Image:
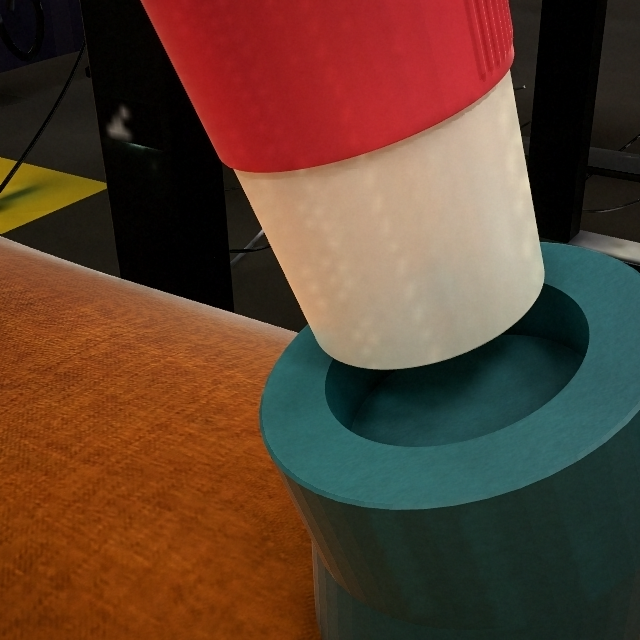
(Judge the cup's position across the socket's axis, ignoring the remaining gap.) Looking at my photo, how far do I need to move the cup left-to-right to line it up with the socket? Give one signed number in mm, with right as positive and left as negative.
+1.8 mm
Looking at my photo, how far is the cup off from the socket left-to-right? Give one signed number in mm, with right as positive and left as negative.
-1.8 mm
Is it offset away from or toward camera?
Away
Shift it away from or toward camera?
Toward
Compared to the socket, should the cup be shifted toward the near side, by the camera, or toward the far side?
Toward the near side, 26.6 mm.
